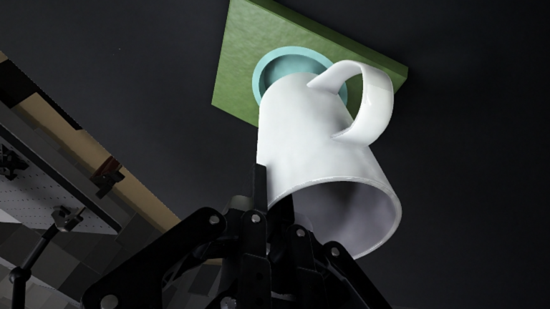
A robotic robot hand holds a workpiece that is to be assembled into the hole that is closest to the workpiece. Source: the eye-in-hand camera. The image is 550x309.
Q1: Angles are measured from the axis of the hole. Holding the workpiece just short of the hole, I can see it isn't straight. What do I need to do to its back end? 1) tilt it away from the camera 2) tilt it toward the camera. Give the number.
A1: 1
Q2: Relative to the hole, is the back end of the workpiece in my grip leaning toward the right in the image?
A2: Yes
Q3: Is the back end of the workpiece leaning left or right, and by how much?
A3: Right, 20°
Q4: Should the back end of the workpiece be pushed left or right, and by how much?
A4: Left, 20°
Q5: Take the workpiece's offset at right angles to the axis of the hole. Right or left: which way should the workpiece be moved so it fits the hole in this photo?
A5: left
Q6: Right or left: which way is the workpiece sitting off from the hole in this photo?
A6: right
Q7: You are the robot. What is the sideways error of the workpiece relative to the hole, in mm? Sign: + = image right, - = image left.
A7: +6.7 mm
